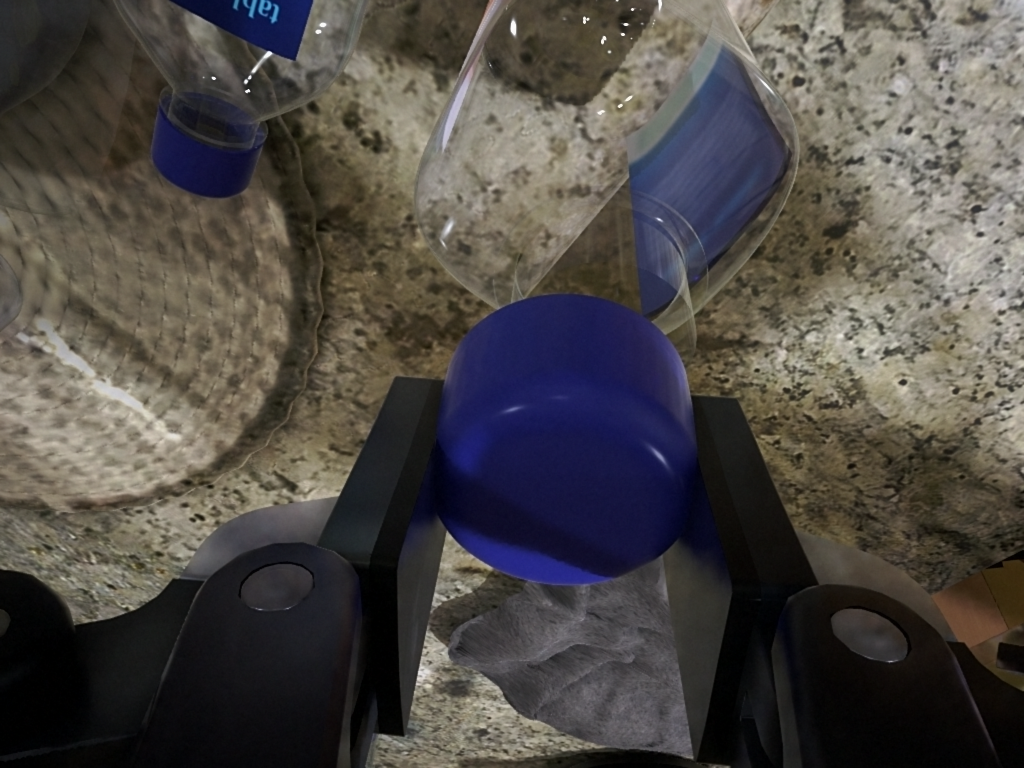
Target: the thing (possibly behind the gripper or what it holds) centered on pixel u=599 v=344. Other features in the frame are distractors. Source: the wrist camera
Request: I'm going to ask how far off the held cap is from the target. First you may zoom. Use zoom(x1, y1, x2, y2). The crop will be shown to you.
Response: zoom(380, 230, 780, 630)
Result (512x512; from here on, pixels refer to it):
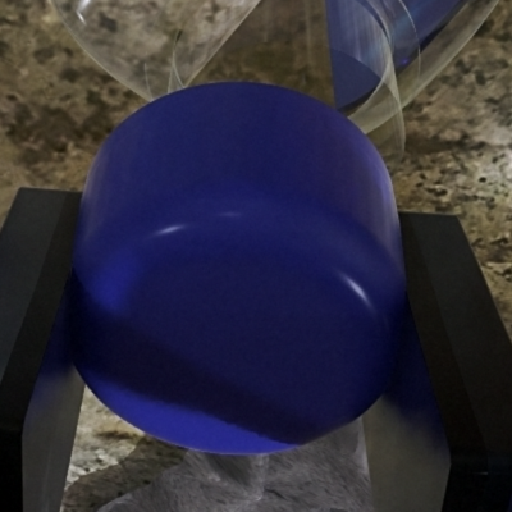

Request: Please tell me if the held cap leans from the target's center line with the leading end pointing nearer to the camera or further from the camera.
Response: Further

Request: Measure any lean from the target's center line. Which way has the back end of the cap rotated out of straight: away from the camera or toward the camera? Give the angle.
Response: Toward the camera, 4°

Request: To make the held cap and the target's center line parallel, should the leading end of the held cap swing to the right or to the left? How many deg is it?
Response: 0°

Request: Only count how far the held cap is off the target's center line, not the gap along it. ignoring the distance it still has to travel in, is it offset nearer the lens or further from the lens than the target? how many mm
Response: further from the lens, 3 mm

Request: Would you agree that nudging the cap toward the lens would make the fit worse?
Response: No

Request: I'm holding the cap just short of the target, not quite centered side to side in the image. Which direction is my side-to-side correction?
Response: Rightward.
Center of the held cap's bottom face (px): (236, 215)
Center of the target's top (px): (281, 146)
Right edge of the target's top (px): (405, 147)
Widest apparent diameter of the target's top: 243 px
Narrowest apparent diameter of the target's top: 194 px
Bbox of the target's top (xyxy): [161, 41, 404, 236]
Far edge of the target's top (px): (278, 237)
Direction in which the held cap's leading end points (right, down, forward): [0.08, -0.59, 0.81]
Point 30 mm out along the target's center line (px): (284, 367)
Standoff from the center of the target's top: 8 mm
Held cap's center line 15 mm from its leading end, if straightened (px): (232, 325)
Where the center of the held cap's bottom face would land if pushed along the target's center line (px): (238, 168)
